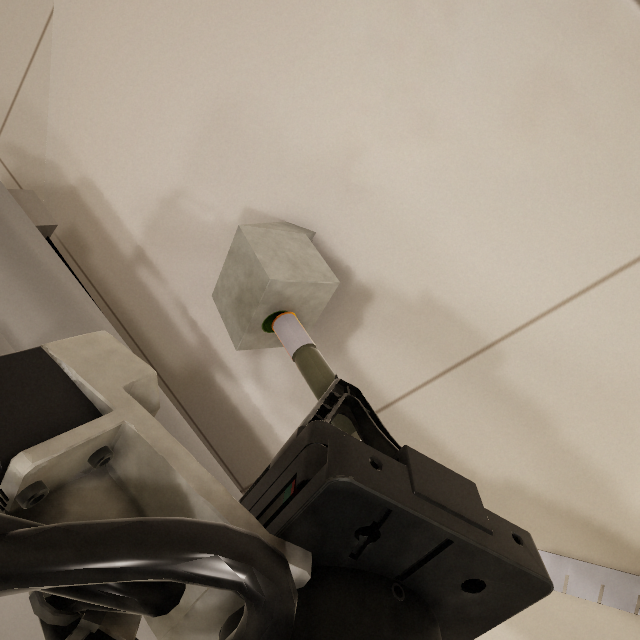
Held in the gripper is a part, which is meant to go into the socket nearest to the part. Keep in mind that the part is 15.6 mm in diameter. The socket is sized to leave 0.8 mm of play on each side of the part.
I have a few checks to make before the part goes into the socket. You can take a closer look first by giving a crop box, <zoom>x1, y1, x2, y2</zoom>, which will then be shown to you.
<zoom>220, 300, 350, 430</zoom>
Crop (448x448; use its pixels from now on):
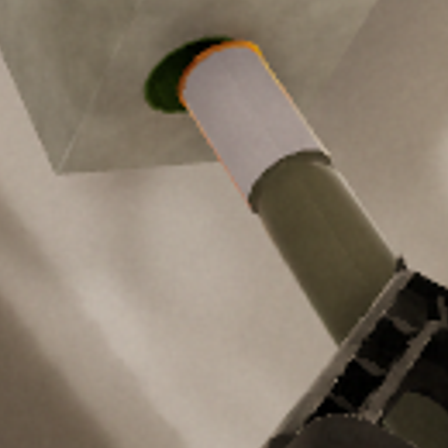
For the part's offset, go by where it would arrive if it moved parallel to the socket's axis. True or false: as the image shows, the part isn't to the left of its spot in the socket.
True
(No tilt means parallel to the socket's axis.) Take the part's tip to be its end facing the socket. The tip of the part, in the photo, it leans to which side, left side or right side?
left
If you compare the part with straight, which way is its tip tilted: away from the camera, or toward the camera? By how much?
Away from the camera, 4 degrees
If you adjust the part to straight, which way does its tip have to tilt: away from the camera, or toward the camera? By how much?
Toward the camera, 4 degrees
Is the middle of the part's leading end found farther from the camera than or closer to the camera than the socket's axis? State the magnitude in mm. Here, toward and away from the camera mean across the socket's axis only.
1.3 mm farther
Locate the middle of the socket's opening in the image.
(195, 75)
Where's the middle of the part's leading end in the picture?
(220, 76)
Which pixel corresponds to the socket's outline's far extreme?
(209, 100)
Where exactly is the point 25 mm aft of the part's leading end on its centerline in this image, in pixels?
(288, 180)
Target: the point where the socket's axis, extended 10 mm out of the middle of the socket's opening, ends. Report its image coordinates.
(219, 119)
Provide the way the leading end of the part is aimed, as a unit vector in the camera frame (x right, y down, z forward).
[-0.48, -0.65, 0.59]
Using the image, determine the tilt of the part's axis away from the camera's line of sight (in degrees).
51
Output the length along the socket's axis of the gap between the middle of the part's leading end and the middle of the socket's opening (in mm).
1.7
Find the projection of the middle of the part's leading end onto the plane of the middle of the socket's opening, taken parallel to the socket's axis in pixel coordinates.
(216, 69)
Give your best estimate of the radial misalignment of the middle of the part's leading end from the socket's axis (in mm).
3.9
